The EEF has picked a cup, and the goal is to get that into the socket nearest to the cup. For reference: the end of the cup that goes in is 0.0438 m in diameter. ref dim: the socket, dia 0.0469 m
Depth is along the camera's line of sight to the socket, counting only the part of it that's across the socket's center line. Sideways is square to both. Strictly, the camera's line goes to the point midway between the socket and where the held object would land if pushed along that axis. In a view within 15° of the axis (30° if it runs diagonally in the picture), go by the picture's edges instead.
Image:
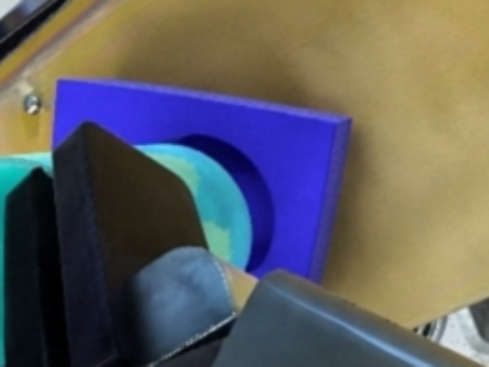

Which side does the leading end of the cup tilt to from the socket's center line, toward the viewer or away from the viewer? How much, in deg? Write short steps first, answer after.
Leading end at (171, 229)
10 mm back along its center line: (154, 238)
If it were straight, that would be at (154, 238)
The difference has a component of 0.1 px toward the viewer
At about 3.81 px/mm, that's 0.1 / 3.81 = 0.0 mm
Its tail end leans asin(0.0 / 10) = 0° that way
Answer: 0°

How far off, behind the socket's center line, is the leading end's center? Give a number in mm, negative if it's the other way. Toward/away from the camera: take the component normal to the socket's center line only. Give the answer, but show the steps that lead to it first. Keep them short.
Leading end at (171, 229), socket at (194, 216)
Gap along the axis ≈ 24.1 mm
Pushed straight in, it lands at (205, 211)
Its miss has a component of 12.0 px toward the viewer
Scale that way ≈ 3.25 px/mm
Offset = 12.0 / 3.25 = 3.7 mm
Answer: -3.7

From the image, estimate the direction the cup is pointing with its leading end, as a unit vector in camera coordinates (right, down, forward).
[0.49, -0.23, 0.84]

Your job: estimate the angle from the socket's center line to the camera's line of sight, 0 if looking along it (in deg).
24°

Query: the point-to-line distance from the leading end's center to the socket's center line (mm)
3.7 mm
